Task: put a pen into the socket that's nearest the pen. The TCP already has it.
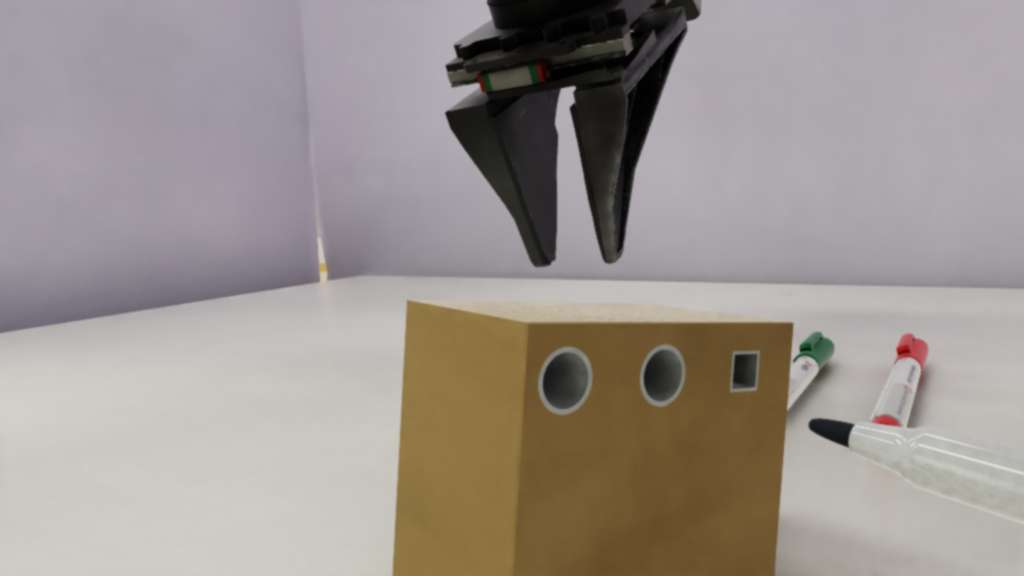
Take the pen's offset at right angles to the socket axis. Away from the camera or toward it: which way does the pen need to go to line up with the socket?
away

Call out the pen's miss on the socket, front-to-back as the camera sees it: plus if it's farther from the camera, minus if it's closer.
-1 mm

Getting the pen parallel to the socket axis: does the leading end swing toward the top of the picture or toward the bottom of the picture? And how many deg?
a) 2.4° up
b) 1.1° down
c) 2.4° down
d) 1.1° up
c

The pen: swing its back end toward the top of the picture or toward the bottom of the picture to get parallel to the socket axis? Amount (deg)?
2.4° up

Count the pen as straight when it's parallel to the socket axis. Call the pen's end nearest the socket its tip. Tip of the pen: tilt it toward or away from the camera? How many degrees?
Away, 6.7°

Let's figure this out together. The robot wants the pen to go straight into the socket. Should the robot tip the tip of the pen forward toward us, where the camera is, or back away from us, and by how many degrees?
Back away from us, 6.7 degrees.
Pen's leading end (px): (809, 423)
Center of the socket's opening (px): (663, 375)
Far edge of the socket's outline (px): (681, 379)
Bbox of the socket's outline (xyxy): [643, 349, 681, 401]
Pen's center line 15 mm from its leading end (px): (915, 454)
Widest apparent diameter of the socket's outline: 53 px
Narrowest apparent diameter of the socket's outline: 37 px
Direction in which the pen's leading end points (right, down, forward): [-0.64, -0.14, 0.76]
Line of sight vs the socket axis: 45.7°
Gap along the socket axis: 31 mm
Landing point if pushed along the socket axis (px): (658, 386)
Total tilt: 7.1°
